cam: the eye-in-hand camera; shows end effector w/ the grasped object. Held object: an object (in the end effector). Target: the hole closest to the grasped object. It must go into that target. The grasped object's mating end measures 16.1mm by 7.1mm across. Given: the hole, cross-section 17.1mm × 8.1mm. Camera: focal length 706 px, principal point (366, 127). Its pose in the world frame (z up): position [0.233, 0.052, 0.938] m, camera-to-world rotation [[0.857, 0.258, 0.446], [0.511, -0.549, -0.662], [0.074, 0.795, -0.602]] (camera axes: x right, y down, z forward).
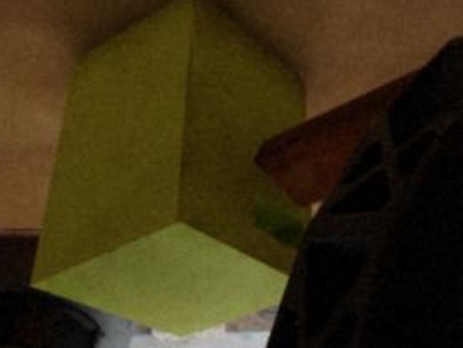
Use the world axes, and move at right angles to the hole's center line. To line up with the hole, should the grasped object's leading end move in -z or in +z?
+z
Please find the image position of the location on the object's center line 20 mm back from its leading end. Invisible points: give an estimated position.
(350, 146)
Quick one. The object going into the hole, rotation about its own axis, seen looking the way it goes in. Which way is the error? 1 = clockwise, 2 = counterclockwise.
1
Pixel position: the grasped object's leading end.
(283, 174)
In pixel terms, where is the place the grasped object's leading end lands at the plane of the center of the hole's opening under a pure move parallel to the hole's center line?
(265, 181)
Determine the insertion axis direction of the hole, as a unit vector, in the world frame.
[-0.46, -0.89, 0.00]
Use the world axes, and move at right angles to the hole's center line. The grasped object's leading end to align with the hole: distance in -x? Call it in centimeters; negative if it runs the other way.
-0.43
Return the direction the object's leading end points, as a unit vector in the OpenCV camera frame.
[-0.73, 0.32, 0.60]
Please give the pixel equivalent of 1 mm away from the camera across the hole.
2.5
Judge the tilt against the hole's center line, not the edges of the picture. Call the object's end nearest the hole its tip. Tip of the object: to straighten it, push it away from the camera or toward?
Toward
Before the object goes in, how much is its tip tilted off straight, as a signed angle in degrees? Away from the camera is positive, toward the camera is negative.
+14°
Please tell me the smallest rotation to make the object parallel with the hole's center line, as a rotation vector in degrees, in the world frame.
[-9, 4, -11]
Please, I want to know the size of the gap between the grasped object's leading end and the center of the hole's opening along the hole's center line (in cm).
0.50 cm
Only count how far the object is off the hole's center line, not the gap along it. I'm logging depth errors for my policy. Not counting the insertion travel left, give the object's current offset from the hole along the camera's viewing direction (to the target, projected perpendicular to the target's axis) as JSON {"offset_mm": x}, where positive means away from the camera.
{"offset_mm": 1.2}
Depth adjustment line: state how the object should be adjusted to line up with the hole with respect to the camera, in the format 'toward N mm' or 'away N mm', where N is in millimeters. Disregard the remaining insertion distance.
toward 1.2 mm
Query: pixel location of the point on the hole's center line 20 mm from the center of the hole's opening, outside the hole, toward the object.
(356, 192)
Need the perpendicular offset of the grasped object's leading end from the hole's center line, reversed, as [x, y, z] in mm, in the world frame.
[4.3, -2.2, 8.3]
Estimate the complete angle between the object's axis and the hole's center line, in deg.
14 deg
